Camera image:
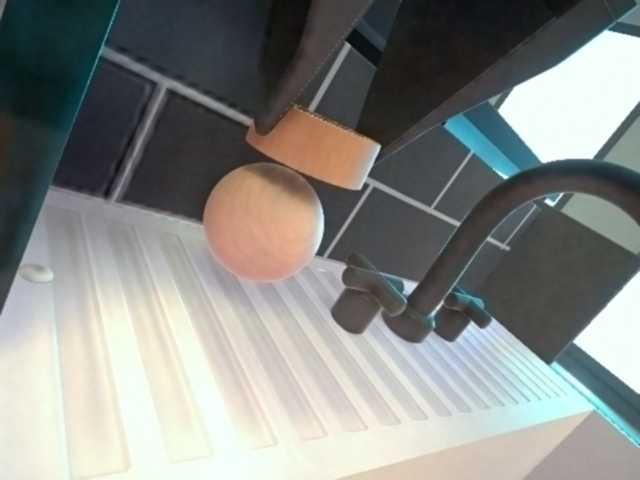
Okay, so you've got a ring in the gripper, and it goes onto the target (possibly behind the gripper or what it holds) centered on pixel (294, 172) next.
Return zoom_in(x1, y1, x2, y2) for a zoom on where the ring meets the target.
zoom_in(230, 60, 400, 230)
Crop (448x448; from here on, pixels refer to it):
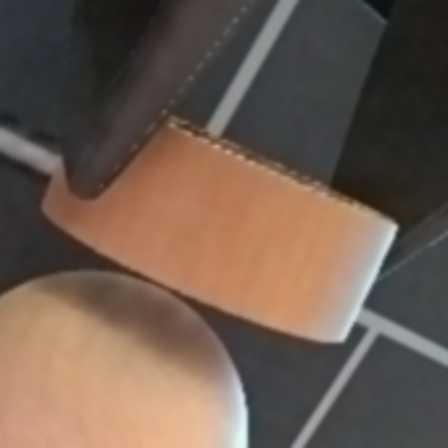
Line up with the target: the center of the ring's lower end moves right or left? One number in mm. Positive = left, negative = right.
1
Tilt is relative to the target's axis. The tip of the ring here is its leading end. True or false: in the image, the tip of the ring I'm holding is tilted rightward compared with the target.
True
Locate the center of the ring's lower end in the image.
(196, 271)
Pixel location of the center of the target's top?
(169, 297)
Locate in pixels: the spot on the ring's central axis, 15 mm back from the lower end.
(244, 157)
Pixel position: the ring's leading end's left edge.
(44, 203)
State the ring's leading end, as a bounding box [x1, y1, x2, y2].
[42, 203, 343, 343]
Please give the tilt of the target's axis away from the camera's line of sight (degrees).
80 degrees
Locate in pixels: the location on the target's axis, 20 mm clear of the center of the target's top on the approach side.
(252, 155)
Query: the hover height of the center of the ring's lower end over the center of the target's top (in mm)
4 mm
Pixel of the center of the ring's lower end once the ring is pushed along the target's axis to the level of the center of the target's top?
(179, 301)
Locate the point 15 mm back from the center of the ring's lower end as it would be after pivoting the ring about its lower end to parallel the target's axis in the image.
(259, 165)
